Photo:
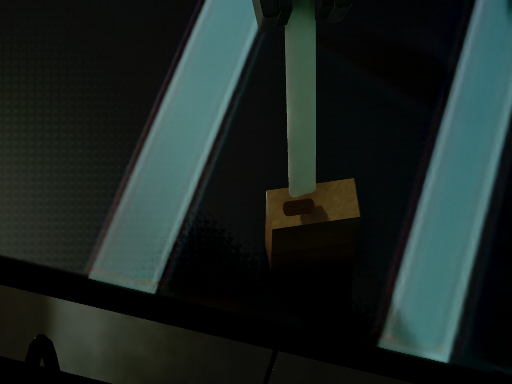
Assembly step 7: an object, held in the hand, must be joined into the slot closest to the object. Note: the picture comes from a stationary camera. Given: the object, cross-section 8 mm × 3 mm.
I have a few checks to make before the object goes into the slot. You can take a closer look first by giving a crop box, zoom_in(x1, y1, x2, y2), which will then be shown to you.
zoom_in(250, 140, 360, 250)
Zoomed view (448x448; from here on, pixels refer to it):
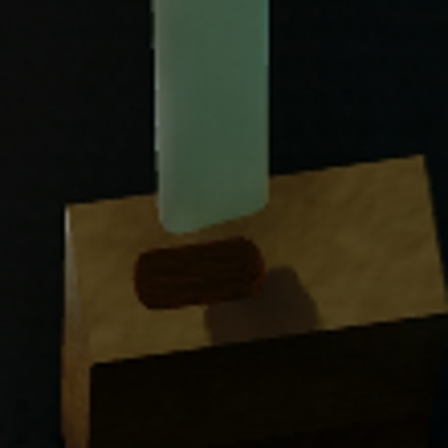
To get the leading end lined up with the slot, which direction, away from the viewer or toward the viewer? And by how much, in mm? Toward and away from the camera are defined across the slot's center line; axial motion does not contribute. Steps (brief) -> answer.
Leading end at [212, 205], slot at [198, 274]
Gap along the axis ≈ 3.3 mm
Pushed straight in, it lands at [211, 217]
Its miss has a component of 57.3 px away from the viewer
Scale that way ≈ 13.28 px/mm
Offset = 57.3 / 13.28 = 4.3 mm
So: Toward, 4.3 mm
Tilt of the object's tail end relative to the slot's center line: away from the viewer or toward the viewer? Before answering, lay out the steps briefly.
Leading end at [212, 205]
20 mm back along its center line: [210, 59]
If it were straight, that would be at [220, 129]
The difference has a component of 71.5 px away from the viewer
At about 13.78 px/mm, that's 71.5 / 13.78 = 5.2 mm
Its tail end leans asin(5.2 / 20) = 15° that way, so its leading end points toward the viewer
So: Away
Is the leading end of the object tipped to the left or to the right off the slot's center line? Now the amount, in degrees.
Right, 3 deg
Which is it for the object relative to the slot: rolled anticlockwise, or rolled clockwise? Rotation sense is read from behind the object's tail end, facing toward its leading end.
Anticlockwise
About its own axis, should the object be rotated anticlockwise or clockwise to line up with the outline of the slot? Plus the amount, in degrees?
Clockwise, 9 deg
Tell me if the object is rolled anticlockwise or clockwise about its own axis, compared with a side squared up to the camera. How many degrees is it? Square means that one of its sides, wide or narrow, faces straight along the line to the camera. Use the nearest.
Anticlockwise, 18 deg
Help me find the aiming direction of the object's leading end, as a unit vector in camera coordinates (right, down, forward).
[0.03, 0.51, 0.86]
